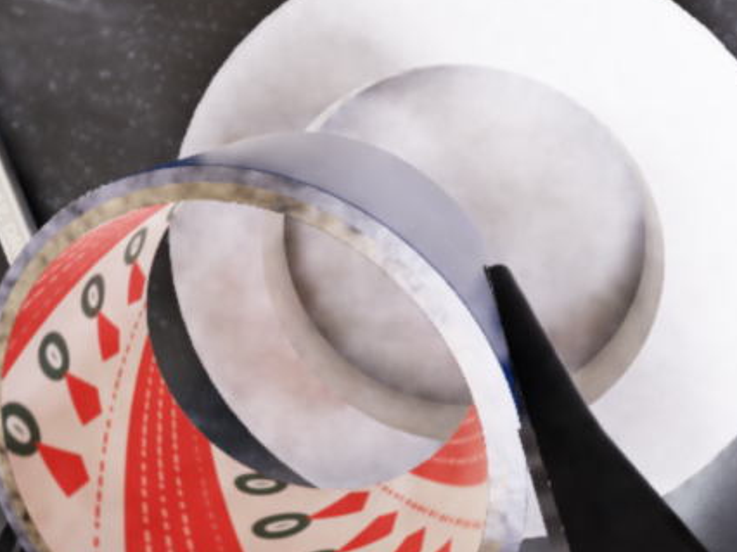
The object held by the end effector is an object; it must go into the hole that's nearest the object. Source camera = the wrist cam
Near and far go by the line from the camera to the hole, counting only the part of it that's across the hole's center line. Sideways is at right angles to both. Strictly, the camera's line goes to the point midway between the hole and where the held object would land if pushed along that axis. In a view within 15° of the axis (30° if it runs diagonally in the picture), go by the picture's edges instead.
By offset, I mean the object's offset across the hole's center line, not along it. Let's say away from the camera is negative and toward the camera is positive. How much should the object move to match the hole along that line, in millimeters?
+22.8 mm
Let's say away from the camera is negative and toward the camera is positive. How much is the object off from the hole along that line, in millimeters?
-22.8 mm
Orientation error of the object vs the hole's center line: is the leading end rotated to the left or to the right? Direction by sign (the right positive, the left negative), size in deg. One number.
0
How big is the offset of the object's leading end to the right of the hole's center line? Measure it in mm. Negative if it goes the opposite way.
-20.9
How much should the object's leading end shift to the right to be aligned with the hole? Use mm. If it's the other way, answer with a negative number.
+20.9
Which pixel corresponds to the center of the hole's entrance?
[447, 261]
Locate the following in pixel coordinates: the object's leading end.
[304, 328]
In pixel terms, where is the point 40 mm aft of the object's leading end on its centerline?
[239, 424]
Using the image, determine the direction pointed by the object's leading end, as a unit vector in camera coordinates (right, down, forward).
[0.27, -0.17, 0.95]
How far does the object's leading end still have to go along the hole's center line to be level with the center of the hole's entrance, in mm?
13.8 mm
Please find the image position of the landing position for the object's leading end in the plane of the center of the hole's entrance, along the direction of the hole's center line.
[320, 306]
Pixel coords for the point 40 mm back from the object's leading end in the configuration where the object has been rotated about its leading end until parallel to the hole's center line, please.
[237, 425]
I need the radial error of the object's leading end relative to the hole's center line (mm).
31.0 mm
